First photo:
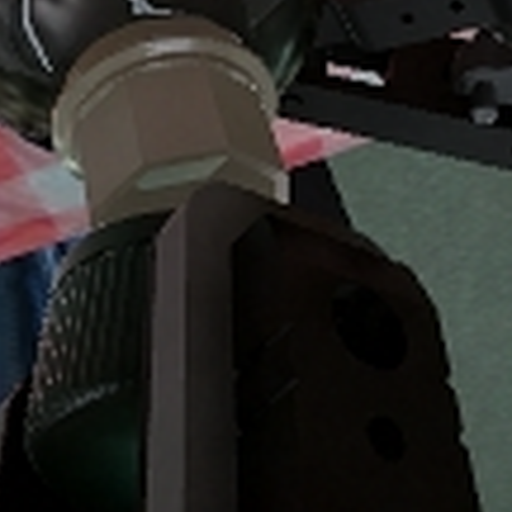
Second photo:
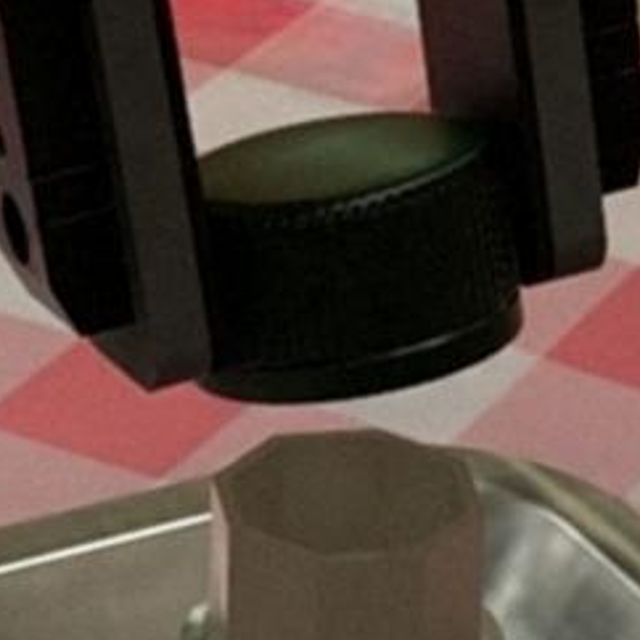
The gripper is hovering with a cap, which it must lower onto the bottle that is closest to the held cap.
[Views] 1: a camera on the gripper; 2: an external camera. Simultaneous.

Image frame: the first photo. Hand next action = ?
Swing the cap's rear end 15 degrees right and 4 degrees farther from the camera, pivoting on its leading end. Move the cap 1 mm right and 3 mm farther from the camera. Then push it straight on.
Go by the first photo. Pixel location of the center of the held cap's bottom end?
(198, 301)
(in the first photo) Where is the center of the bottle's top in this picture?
(191, 219)
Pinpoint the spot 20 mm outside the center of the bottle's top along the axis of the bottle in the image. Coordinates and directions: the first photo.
(231, 383)
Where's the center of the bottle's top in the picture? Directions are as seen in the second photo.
(347, 493)
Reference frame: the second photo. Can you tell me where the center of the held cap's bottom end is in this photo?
(357, 348)
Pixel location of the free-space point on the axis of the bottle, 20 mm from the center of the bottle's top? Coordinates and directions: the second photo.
(353, 290)
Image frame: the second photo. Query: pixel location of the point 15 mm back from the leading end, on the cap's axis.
(329, 184)
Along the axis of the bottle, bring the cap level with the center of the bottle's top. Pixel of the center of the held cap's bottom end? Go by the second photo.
(353, 473)
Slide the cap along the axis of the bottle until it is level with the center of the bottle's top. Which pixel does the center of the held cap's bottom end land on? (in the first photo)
(175, 204)
